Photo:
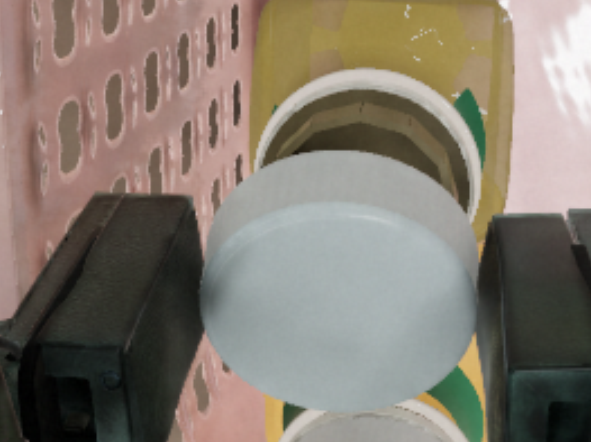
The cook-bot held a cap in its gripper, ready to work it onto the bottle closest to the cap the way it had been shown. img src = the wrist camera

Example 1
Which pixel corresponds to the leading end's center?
x=342, y=261
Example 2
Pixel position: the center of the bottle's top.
x=359, y=207
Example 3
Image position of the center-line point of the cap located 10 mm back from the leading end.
x=338, y=306
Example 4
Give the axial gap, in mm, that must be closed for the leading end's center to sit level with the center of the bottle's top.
34.4 mm
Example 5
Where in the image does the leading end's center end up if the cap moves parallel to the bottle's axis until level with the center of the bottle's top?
x=362, y=189
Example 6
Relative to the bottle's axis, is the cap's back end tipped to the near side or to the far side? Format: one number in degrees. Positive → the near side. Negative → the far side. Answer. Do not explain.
-16.6
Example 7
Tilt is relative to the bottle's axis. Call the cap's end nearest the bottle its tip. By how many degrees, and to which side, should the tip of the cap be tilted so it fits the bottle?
6.6° to the right
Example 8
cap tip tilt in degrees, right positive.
-6.6
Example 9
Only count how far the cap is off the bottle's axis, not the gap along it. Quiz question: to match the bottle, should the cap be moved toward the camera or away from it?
Away from it
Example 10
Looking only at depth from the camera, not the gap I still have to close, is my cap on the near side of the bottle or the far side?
It's on the near side.
